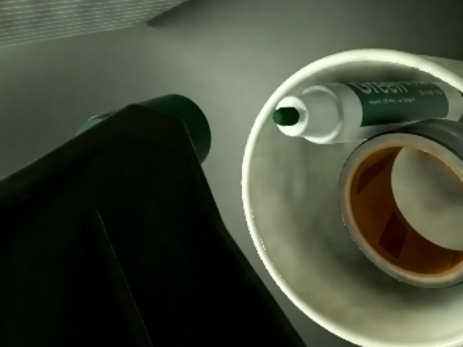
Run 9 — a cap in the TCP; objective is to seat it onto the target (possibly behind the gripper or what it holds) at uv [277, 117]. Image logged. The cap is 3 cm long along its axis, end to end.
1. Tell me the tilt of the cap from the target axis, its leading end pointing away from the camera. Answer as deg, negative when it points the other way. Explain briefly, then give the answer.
If it were straight, the cap would be seen about 39° from end-on
It's seen about 38° from end-on
Its back end leans 39 - 38 = 1° toward the camera, so its leading end points away from the camera
=> 1
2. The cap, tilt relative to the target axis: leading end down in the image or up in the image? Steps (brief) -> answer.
Leading end at (179, 131)
10 mm back along its center line: (151, 144)
If it were straight, that would be at (149, 138)
The difference has a component of 6.3 px down in the image
At about 4.91 px/mm, that's 6.3 / 4.91 = 1.3 mm
Its back end leans asin(1.3 / 10) = 7° that way, so its leading end points up in the image
=> Up
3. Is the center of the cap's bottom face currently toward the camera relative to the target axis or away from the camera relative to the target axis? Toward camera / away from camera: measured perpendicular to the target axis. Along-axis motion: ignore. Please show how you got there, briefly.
Leading end at (179, 131), target at (277, 117)
Gap along the axis ≈ 42.7 mm
Pushed straight on, it lands at (277, 108)
Its miss has a component of 2.3 px toward the camera
Scale that way ≈ 3.28 px/mm
Offset = 2.3 / 3.28 = 0.7 mm
=> Toward
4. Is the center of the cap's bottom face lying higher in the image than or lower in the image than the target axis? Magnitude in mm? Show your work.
Leading end at (179, 131), target at (277, 117)
Gap along the axis ≈ 42.7 mm
Pushed straight on, it lands at (277, 108)
Its miss has a component of 8.8 px up in the image
Scale that way ≈ 3.8 px/mm
Offset = 8.8 / 3.8 = 2.3 mm
=> Higher, 2.3 mm
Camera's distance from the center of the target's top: 18.5 cm
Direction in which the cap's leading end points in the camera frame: [0.58, -0.19, 0.79]
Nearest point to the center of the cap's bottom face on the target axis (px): (179, 142)
